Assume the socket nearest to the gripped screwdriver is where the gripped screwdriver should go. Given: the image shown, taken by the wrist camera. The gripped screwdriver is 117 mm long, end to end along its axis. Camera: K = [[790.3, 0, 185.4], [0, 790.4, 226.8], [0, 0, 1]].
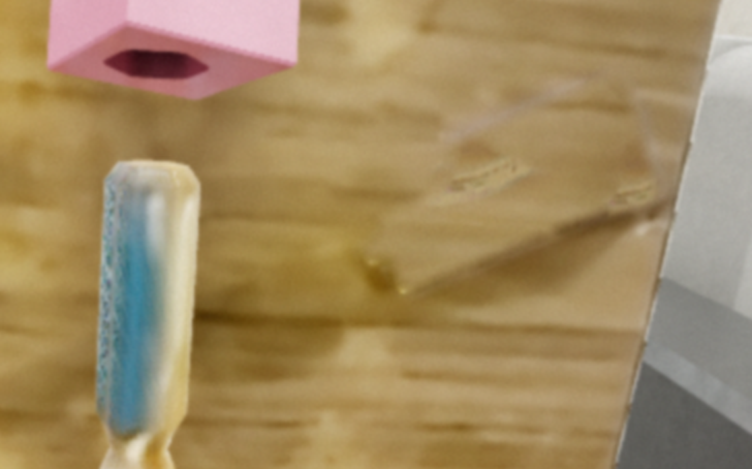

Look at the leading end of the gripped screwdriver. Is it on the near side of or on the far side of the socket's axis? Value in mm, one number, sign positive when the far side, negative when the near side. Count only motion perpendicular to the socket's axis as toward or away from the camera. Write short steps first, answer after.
Leading end at [153, 160], socket at [156, 65]
Gap along the axis ≈ 15.1 mm
Pushed straight in, it lands at [159, 57]
Its miss has a component of 8.0 px to the near side
Scale that way ≈ 1.98 px/mm
Offset = 8.0 / 1.98 = 4.0 mm
Answer: -4.0

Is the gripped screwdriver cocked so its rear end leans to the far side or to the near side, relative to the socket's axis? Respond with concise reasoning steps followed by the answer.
If it were straight, the gripped screwdriver would be seen about 81° from end-on
It's seen about 96° from end-on
Its rear end leans 96 - 81 = 15° to the far side, so its leading end points to the near side
Answer: far side
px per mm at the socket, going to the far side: 1.9
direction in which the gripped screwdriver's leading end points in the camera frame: [0.06, -0.98, -0.18]
